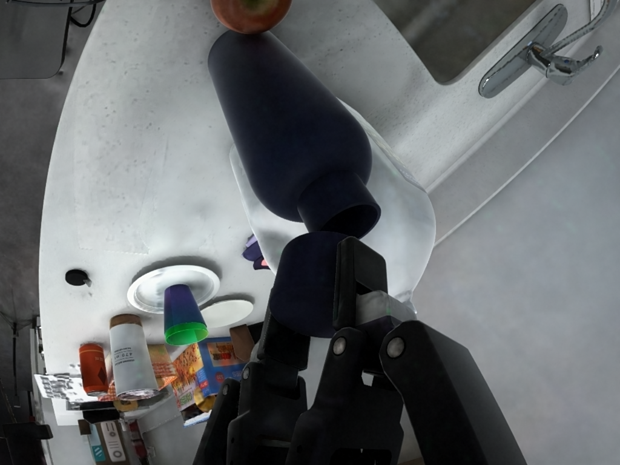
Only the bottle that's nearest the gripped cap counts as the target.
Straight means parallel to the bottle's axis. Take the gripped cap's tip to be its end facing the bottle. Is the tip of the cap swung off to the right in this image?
Yes.

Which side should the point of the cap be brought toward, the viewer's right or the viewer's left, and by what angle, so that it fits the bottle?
The viewer's left, 24°

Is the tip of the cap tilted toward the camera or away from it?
away

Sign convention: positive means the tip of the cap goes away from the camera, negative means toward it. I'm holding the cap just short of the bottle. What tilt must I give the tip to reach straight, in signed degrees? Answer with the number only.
-22

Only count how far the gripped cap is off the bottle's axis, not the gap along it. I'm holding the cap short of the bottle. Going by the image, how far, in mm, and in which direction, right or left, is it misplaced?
16.4 mm, left

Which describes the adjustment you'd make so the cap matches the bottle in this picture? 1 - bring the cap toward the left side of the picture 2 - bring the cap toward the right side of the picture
2
